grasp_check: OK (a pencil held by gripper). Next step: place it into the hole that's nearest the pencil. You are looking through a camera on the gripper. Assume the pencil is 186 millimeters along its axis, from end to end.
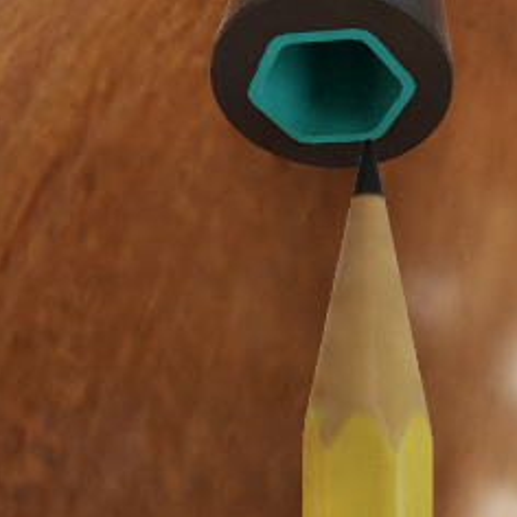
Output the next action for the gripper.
Tilt the pencil's rear end 2° left and 20° closer to the camera, pivoting on its leading end. Shift the pencil 2.8 mm left and 1.4 mm closer to the camera. Then push it straight in.
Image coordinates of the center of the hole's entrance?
(330, 91)
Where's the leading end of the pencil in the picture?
(368, 137)
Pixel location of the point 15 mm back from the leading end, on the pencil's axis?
(367, 362)
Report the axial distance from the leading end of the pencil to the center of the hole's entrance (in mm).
2.9
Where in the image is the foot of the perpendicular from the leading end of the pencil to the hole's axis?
(327, 121)
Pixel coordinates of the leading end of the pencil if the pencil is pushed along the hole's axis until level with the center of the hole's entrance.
(369, 108)
